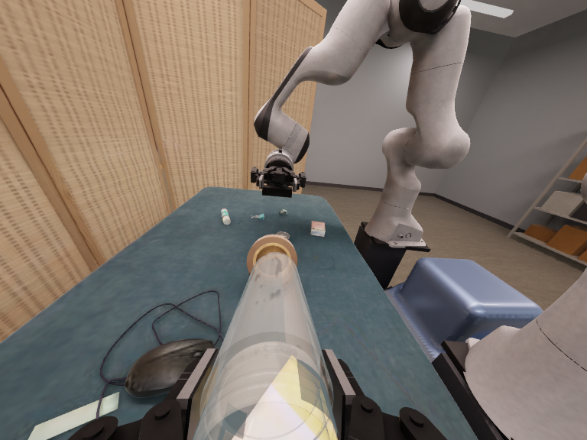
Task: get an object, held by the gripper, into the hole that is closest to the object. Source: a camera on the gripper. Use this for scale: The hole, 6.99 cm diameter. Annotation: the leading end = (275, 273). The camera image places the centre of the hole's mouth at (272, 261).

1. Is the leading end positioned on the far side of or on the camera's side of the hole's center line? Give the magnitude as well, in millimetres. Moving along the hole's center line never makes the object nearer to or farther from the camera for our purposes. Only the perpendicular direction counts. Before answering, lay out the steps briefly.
Leading end at (275, 273), hole at (272, 261)
Gap along the axis ≈ 110.5 mm
Pushed straight in, it lands at (275, 254)
Its miss has a component of 7.8 px towards the camera
Scale that way ≈ 0.46 px/mm
Offset = 7.8 / 0.46 = 17.0 mm
Answer: camera's side, 17.0 mm
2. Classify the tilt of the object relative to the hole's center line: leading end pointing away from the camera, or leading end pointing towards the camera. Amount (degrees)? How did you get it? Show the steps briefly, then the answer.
If it were straight, the object would be seen about 21° from end-on
It's seen about 22° from end-on
Its tail end leans 22 - 21 = 1° away from the camera, so its leading end points towards the camera
Answer: towards, 1°
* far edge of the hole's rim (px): (271, 277)
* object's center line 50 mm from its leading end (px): (274, 289)
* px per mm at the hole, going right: 0.5
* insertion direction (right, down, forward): [-0.09, -0.07, 0.99]
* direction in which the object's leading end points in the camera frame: [-0.09, -0.09, 0.99]
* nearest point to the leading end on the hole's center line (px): (270, 284)
